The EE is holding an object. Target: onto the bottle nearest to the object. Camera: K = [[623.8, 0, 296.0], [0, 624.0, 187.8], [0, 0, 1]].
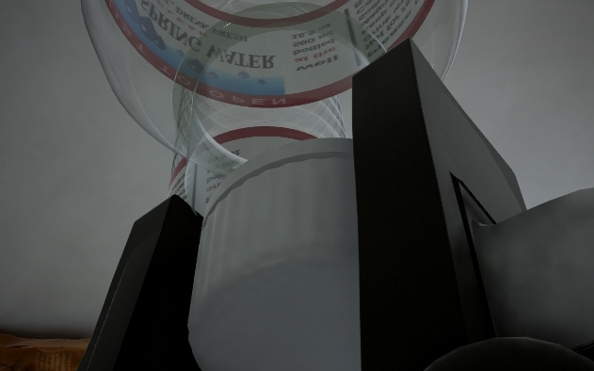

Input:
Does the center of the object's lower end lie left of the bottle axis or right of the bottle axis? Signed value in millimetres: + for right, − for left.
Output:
3.3
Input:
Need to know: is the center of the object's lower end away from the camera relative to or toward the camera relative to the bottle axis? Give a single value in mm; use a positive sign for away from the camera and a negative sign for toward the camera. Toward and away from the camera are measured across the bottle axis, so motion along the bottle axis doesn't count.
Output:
4.0
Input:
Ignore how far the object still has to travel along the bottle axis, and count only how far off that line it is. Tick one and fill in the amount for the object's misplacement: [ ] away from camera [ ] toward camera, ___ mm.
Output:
Away from camera, 4.0 mm
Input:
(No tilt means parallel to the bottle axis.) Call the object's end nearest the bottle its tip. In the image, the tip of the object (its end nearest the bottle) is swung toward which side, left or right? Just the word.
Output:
right
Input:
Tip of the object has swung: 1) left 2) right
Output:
2
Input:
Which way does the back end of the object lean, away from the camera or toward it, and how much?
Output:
Toward the camera, 3.4 degrees.
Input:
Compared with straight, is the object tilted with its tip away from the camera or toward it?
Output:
It's tilted with its tip away from the camera.
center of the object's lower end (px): [328, 239]
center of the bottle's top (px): [286, 112]
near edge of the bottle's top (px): [272, 7]
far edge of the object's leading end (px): [334, 317]
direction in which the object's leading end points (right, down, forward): [0.00, -0.65, 0.76]
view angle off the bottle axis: 36.9 degrees
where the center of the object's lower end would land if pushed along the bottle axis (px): [313, 133]
